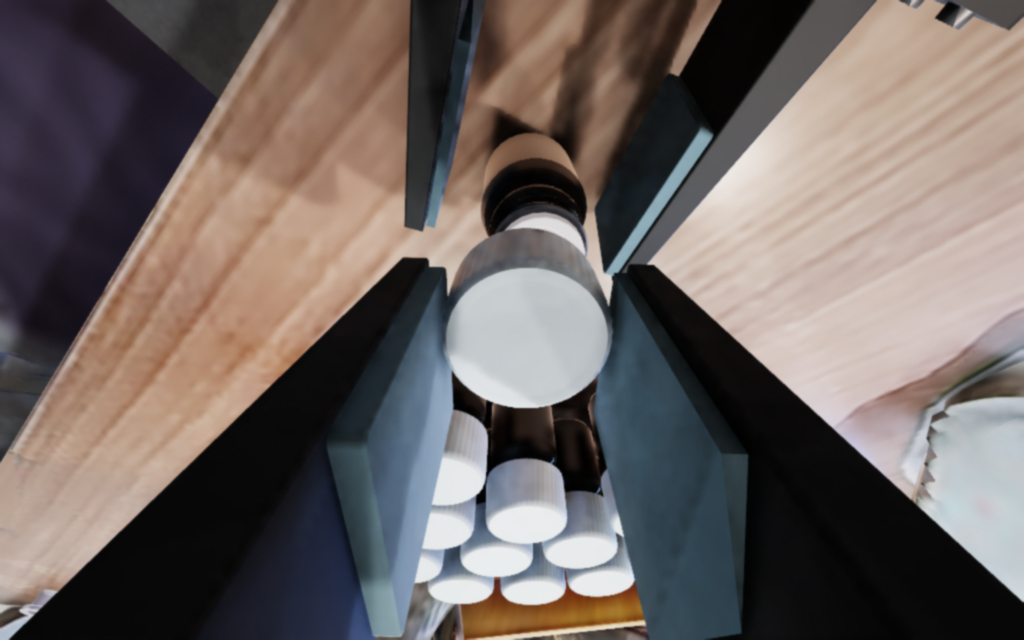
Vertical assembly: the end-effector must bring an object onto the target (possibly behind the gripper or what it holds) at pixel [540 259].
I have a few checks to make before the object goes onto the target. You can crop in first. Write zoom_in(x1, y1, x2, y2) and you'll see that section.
zoom_in(390, 90, 670, 370)
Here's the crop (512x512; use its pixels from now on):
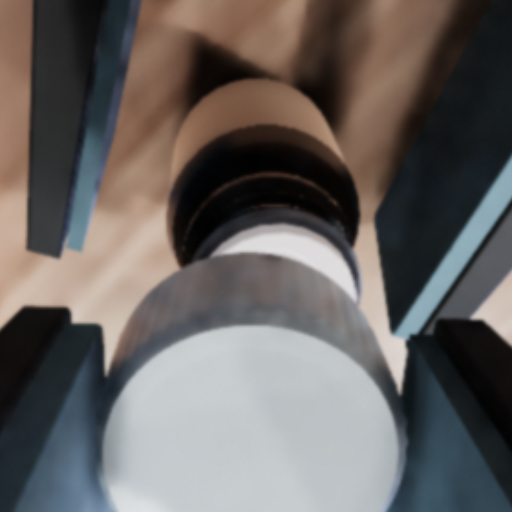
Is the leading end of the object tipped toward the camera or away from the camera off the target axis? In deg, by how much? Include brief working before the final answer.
If it were straight, the object would be seen about 34° from end-on
It's seen about 25° from end-on
Its tail end leans 34 - 25 = 9° toward the camera, so its leading end points away from the camera
Answer: 9 degrees away
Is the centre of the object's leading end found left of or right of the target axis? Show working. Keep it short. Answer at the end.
Leading end at (246, 383), target at (275, 310)
Gap along the axis ≈ 5.7 mm
Pushed straight on, it lands at (244, 353)
Its miss has a component of 35.6 px left
Scale that way ≈ 9.43 px/mm
Offset = 35.6 / 9.43 = 3.8 mm
Answer: Left
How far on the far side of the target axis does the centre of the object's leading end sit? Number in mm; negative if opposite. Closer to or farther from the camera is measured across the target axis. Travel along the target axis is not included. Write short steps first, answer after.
Leading end at (246, 383), target at (275, 310)
Gap along the axis ≈ 5.7 mm
Pushed straight on, it lands at (244, 353)
Its miss has a component of 39.5 px away from the camera
Scale that way ≈ 8.19 px/mm
Offset = 39.5 / 8.19 = 4.8 mm
Answer: +4.8
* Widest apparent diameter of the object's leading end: 268 px
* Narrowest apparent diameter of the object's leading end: 243 px
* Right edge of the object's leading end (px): (381, 368)
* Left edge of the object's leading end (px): (115, 397)
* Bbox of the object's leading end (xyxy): [112, 250, 380, 495]
